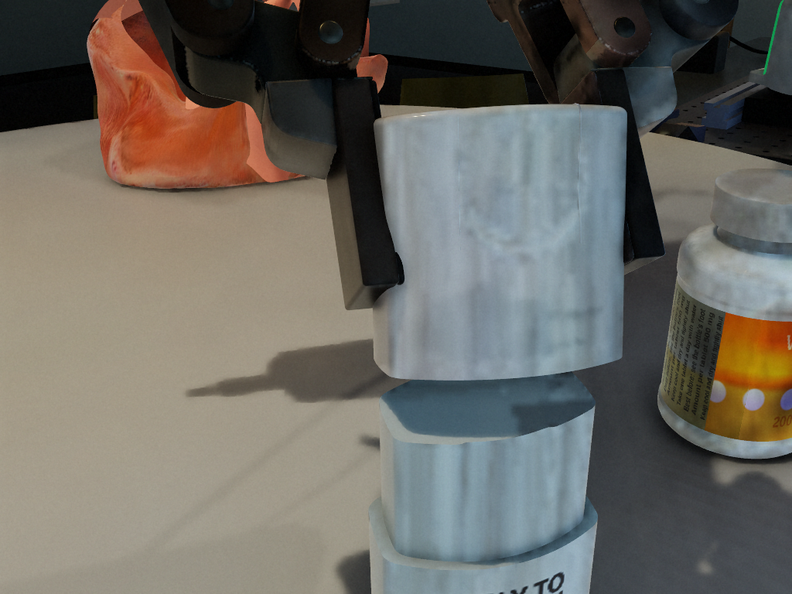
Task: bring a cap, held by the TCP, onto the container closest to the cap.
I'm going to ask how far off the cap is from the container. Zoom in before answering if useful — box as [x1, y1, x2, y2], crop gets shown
[250, 20, 740, 510]
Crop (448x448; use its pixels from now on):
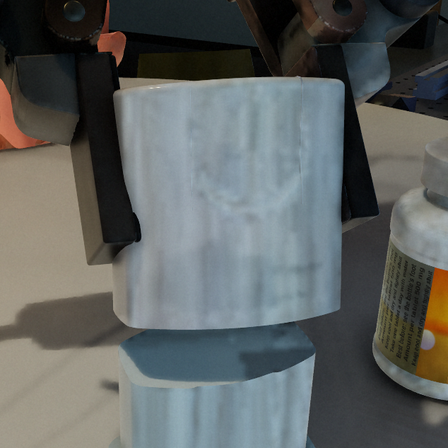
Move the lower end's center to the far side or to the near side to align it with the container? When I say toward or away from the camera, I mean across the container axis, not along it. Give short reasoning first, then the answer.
Lower end at [225, 309], container at [215, 346]
Gap along the axis ≈ 6.7 mm
Pushed straight on, it lands at [224, 337]
Its miss has a component of 9.9 px to the far side
Scale that way ≈ 2.66 px/mm
Offset = 9.9 / 2.66 = 3.7 mm
Answer: Near side
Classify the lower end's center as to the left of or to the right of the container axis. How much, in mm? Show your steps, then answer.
Lower end at [225, 309], container at [215, 346]
Gap along the axis ≈ 6.7 mm
Pushed straight on, it lands at [224, 337]
Its miss has a component of 8.1 px right
Scale that way ≈ 4.87 px/mm
Offset = 8.1 / 4.87 = 1.7 mm
Answer: Right, 1.7 mm
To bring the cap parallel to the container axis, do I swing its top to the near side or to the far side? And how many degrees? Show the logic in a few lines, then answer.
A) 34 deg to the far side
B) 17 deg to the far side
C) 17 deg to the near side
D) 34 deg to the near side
If it were straight, the cap would be seen about 59° from end-on
It's seen about 76° from end-on
Its top leans 76 - 59 = 17° to the far side, so its lower end points to the near side
Answer: C
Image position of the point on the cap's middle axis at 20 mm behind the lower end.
[223, 212]
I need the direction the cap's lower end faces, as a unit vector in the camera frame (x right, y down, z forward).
[0.04, 0.98, 0.17]
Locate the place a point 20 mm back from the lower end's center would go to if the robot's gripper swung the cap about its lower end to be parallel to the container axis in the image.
[228, 220]
